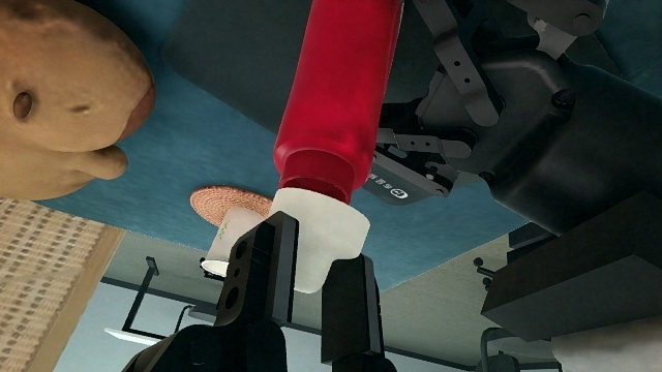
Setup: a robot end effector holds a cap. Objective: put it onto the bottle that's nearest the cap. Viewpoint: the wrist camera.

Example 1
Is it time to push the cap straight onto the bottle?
Not yet. Tilt the cap's back end 8° right and 11° to the near side, pivoting on its leading end. Move the cap 4.6 mm left. Then push it straight on.
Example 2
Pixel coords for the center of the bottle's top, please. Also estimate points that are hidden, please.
(314, 195)
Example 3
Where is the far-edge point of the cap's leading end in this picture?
(321, 221)
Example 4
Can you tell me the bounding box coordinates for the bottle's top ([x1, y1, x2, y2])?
[278, 174, 350, 212]
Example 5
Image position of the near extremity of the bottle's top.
(317, 176)
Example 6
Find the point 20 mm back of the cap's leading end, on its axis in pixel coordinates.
(305, 257)
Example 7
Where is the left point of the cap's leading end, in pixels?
(276, 192)
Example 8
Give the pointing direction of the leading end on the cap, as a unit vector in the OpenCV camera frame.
[0.33, -0.89, 0.32]
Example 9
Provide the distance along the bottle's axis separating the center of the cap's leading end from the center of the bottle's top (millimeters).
6.2
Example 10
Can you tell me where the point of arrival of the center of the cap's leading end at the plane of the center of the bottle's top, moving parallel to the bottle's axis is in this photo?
(325, 196)
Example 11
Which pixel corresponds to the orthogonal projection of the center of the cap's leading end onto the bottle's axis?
(311, 209)
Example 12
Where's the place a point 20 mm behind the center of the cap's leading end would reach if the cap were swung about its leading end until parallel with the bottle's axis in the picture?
(312, 257)
